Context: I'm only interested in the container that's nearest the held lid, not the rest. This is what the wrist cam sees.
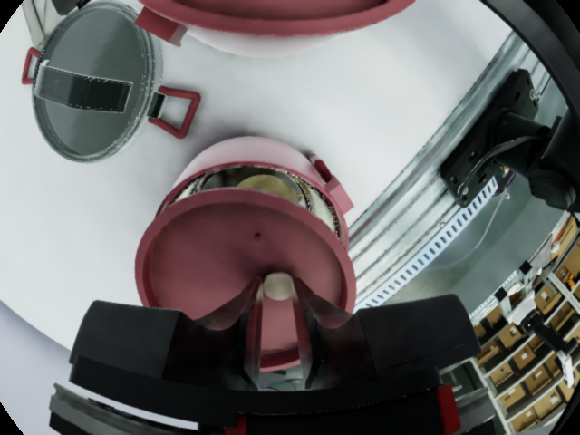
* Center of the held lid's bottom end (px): [242, 292]
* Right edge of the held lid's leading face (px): [338, 297]

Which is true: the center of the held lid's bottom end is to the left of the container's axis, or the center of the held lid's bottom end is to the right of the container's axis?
Left

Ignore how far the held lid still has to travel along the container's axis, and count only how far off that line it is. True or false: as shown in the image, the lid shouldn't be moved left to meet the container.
True
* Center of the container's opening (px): [249, 261]

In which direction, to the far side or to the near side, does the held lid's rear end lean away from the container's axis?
Near side

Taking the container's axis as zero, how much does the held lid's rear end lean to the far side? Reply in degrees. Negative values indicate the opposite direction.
-11

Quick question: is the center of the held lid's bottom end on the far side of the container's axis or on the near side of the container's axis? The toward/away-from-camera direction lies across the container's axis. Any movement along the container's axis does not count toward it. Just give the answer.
Far side

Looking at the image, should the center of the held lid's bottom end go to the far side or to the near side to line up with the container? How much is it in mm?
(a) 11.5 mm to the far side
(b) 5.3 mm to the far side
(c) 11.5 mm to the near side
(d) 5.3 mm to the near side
c
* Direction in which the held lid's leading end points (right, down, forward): [-0.04, -0.32, 0.95]
